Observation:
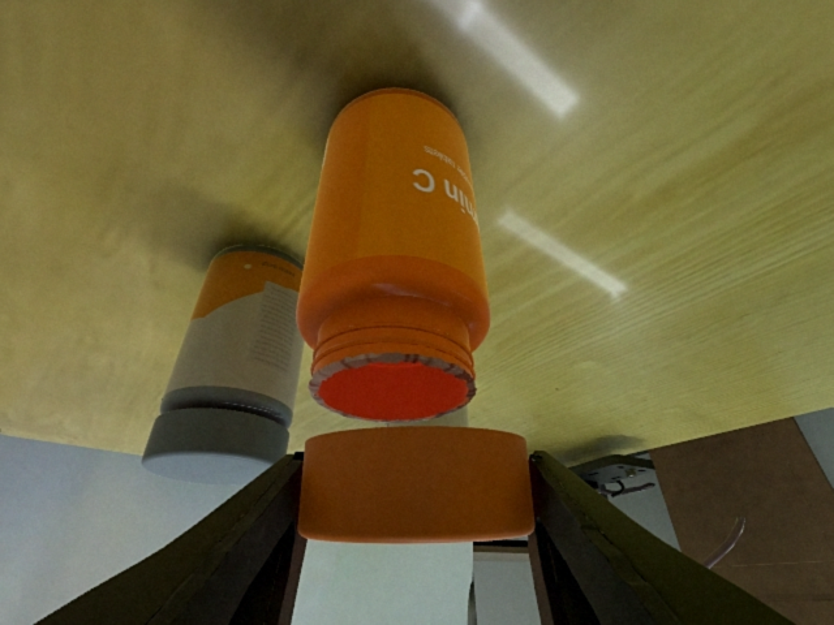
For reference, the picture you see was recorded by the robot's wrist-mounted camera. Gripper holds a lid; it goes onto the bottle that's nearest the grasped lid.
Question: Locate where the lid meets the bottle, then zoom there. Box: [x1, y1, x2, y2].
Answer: [120, 230, 510, 620]
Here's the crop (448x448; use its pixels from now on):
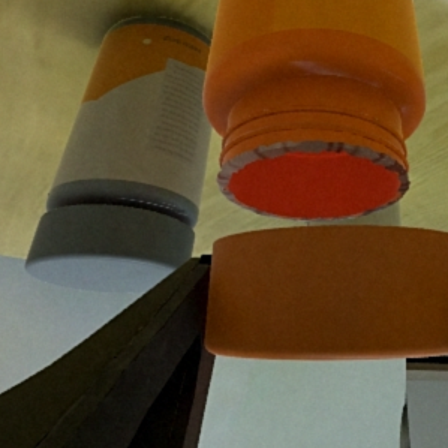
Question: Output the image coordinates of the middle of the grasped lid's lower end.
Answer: (340, 244)
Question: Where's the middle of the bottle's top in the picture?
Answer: (314, 190)
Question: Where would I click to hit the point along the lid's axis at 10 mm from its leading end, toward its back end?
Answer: (340, 298)
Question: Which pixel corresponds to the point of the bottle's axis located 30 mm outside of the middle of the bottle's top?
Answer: (312, 351)
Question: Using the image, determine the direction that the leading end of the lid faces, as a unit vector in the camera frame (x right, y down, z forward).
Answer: [-0.01, -0.91, 0.42]
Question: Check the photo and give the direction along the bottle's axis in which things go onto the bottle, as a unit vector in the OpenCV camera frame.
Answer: [-0.02, -0.83, 0.56]
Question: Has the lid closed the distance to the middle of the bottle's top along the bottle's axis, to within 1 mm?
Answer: no
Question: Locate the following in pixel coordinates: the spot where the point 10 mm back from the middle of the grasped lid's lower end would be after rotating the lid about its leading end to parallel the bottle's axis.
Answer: (340, 297)
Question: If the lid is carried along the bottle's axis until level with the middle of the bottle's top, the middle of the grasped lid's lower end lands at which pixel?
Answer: (339, 195)
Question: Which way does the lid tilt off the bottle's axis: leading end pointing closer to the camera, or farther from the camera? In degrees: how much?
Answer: 10° closer
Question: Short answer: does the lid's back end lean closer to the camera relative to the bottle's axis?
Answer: no
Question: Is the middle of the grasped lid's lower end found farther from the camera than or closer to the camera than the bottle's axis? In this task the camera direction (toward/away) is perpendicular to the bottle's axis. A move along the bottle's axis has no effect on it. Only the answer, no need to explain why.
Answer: farther
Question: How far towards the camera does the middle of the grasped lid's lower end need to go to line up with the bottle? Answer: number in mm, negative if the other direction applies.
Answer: 3
